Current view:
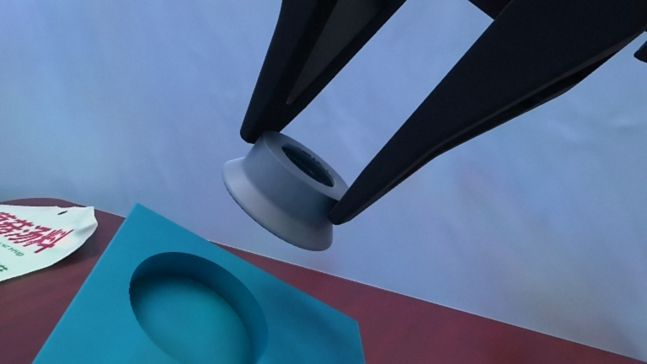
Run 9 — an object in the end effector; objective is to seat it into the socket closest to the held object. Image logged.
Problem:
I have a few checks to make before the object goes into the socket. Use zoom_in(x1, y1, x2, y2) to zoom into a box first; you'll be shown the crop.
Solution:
zoom_in(10, 24, 350, 364)
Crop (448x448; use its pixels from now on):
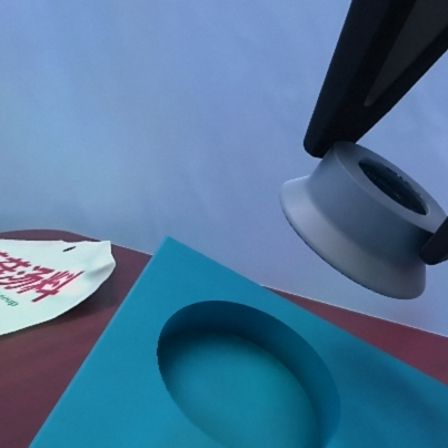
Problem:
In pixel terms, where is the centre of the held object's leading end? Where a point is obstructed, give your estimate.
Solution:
(353, 238)
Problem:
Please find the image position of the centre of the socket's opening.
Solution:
(255, 373)
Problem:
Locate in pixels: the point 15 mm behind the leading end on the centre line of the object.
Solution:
(394, 186)
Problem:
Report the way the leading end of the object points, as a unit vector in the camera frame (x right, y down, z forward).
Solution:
[-0.60, 0.75, 0.27]
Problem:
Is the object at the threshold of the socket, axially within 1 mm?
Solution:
No
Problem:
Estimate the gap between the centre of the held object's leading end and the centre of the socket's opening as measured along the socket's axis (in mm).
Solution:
28.1 mm
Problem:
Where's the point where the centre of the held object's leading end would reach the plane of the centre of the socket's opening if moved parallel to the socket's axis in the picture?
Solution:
(286, 326)
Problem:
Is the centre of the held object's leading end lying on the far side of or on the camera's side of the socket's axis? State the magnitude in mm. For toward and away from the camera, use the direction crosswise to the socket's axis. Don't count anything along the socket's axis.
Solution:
Far side, 19.7 mm
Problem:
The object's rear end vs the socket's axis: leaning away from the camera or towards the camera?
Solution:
Away
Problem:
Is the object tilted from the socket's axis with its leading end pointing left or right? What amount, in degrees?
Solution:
0°
